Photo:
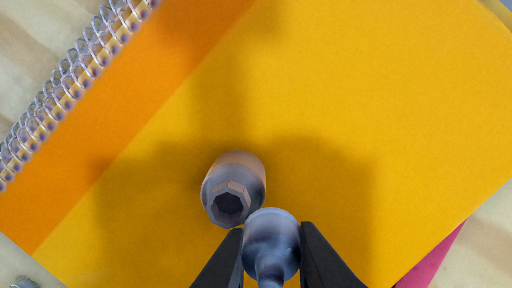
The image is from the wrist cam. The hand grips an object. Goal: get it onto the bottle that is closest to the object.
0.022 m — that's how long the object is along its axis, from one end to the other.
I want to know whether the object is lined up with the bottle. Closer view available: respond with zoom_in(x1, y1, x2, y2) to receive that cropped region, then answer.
zoom_in(180, 58, 410, 288)
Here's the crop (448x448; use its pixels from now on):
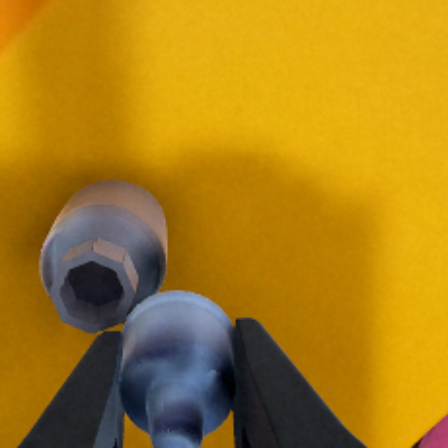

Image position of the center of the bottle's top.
(92, 292)

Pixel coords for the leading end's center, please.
(179, 340)

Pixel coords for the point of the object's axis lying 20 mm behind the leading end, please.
(177, 433)

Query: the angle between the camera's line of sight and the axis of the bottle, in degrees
19°

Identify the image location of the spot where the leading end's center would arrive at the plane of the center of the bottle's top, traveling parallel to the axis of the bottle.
(179, 332)

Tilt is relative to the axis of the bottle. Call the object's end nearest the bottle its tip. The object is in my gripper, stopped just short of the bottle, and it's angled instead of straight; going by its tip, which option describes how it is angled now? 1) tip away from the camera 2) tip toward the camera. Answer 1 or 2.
2

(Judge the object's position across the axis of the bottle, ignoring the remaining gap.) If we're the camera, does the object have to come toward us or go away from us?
toward us
